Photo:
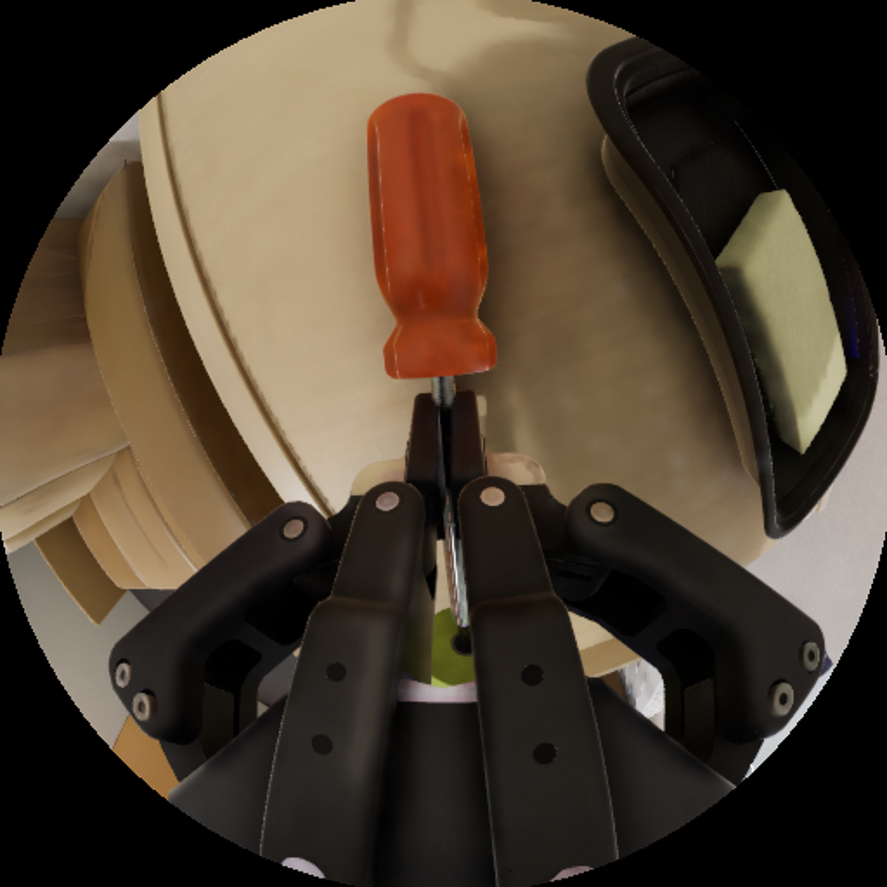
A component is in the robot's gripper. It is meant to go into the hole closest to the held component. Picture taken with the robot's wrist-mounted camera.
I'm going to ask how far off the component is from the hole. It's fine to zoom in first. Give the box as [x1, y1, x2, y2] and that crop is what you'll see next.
[380, 550, 560, 730]
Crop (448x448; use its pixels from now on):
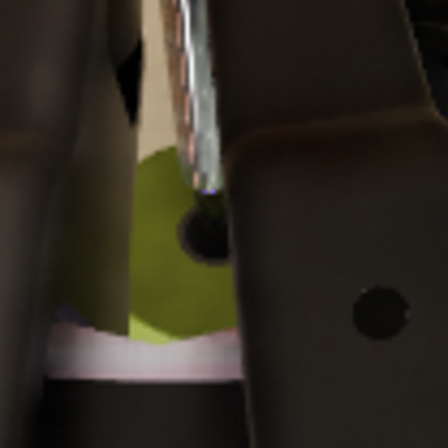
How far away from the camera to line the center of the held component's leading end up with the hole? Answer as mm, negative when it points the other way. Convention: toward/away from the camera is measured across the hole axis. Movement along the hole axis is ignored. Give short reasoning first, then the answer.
Leading end at (215, 216), hole at (218, 232)
Gap along the axis ≈ 1.7 mm
Pushed straight in, it lands at (215, 221)
Its miss has a component of 10.7 px away from the camera
Scale that way ≈ 4.94 px/mm
Offset = 10.7 / 4.94 = 2.2 mm
Answer: -2.2
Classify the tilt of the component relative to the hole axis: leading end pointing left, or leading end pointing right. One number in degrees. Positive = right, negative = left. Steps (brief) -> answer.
Leading end at (215, 216)
30 mm back along its center line: (204, 93)
If it were straight, that would be at (210, 114)
The difference has a component of 4.6 px left
At about 7.12 px/mm, that's 4.6 / 7.12 = 0.6 mm
Its back end leans asin(0.6 / 30) = 1° that way, so its leading end points right
Answer: 1
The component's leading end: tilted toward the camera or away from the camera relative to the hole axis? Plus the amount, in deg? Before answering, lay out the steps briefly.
If it were straight, the component would be seen about 29° from end-on
It's seen about 37° from end-on
Its back end leans 37 - 29 = 8° away from the camera, so its leading end points toward the camera
Answer: Toward, 8 degrees
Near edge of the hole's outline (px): (219, 259)
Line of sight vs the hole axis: 28 degrees
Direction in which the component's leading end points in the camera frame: [0.10, 0.95, 0.29]
